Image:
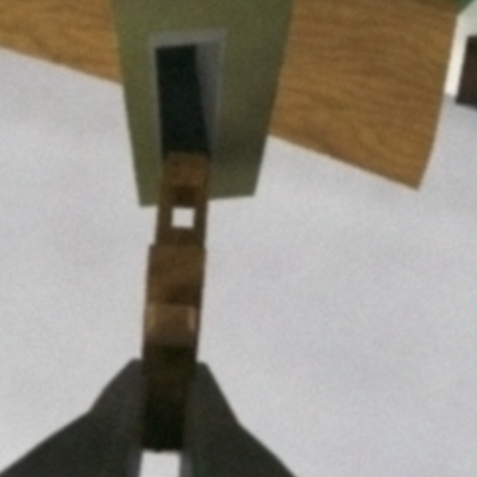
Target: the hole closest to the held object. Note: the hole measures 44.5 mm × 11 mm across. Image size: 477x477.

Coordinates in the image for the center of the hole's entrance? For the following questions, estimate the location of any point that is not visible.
(187, 113)
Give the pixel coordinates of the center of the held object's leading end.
(187, 164)
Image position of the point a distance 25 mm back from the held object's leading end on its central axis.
(177, 275)
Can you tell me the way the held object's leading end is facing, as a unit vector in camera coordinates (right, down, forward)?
[0.09, -0.94, 0.32]
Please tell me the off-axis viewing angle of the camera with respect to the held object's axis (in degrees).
64.3
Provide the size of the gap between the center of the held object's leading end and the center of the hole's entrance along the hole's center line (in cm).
0.22
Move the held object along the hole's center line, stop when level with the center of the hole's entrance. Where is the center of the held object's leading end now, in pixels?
(185, 155)
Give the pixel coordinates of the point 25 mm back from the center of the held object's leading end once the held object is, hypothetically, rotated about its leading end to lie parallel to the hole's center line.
(201, 273)
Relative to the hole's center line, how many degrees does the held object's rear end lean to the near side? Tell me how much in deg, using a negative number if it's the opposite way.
-1.3
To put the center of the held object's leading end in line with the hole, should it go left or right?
Right
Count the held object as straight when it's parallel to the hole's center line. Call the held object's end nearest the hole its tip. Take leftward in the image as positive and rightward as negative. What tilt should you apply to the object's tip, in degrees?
11.1°
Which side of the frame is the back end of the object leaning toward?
Left
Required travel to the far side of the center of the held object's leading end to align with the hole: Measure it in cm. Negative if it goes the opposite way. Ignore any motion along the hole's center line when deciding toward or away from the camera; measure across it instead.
-1.68
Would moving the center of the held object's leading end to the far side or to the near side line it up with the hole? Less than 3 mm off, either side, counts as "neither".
Near side
